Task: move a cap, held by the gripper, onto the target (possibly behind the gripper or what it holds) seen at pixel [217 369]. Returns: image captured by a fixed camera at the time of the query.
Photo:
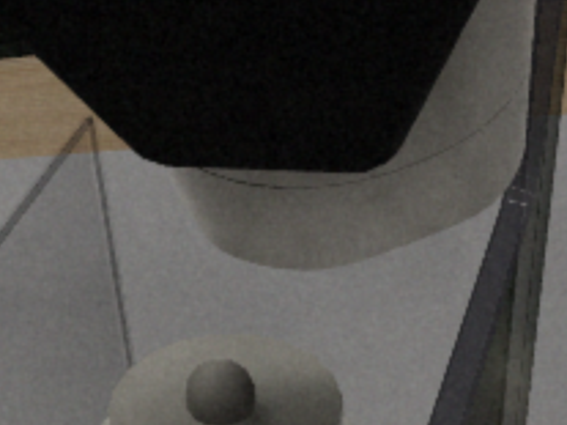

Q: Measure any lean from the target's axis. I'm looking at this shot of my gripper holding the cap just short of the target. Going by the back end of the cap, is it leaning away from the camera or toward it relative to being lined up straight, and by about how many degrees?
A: Toward the camera, 11.9°
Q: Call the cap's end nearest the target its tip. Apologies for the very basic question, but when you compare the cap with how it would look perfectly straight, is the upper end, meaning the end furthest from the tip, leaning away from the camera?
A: No
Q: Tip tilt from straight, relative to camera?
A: 11.9° away from the camera.
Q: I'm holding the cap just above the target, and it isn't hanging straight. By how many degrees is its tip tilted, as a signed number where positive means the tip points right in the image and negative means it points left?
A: 2.9°
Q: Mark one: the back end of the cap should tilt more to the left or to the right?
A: right
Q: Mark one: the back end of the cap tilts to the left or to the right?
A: left
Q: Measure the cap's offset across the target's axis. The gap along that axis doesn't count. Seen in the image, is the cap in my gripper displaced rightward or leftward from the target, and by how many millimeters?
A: Rightward, 9 mm
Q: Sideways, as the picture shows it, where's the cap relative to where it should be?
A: Too far right
